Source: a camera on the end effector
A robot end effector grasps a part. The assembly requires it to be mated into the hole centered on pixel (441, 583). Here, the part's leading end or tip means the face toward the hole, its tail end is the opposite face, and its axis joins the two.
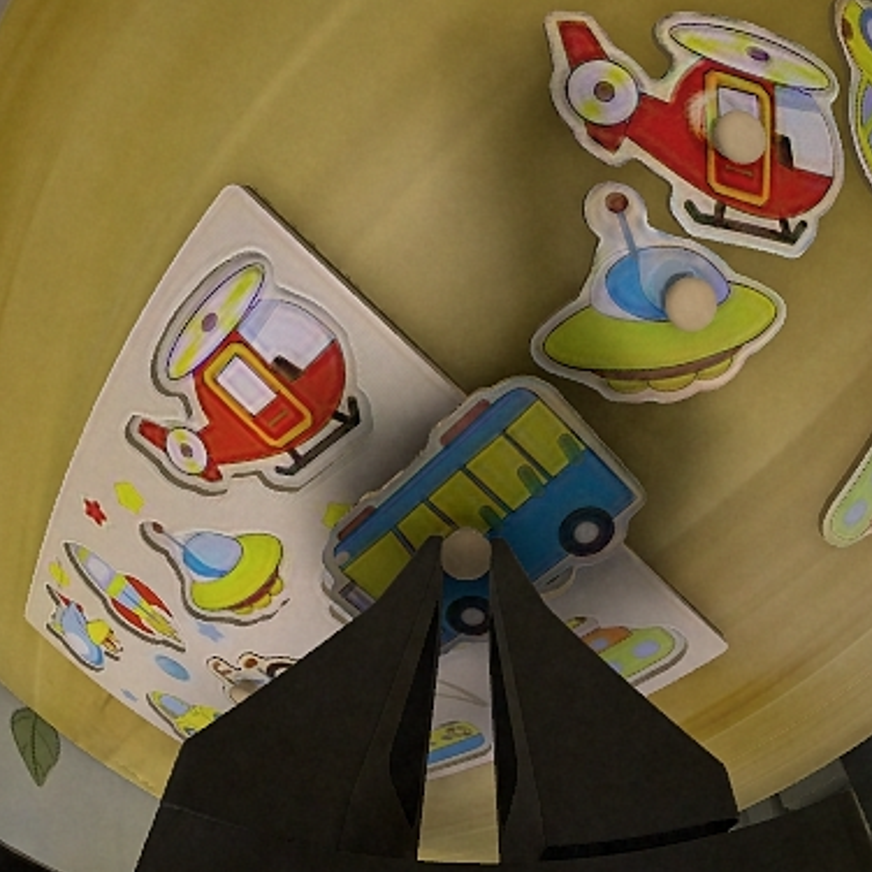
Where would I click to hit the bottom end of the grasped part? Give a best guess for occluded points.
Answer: (469, 539)

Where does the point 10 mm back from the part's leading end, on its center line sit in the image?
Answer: (468, 560)

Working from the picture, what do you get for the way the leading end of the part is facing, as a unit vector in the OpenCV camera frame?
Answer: [0.02, -0.23, 0.97]

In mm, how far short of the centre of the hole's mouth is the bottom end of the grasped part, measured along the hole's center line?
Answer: 10.2 mm

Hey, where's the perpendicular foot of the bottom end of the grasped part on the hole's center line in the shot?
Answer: (437, 608)

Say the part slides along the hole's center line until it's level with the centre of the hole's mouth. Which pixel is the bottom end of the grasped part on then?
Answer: (471, 515)

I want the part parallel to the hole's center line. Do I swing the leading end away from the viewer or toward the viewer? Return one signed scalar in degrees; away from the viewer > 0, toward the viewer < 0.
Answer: -9

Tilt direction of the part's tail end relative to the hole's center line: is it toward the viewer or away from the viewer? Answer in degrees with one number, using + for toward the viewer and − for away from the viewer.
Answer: 9

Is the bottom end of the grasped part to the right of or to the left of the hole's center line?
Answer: right

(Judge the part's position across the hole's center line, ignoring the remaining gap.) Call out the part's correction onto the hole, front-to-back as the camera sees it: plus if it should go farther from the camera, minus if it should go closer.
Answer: +26.0 mm

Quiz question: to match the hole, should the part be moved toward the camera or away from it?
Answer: Away from it
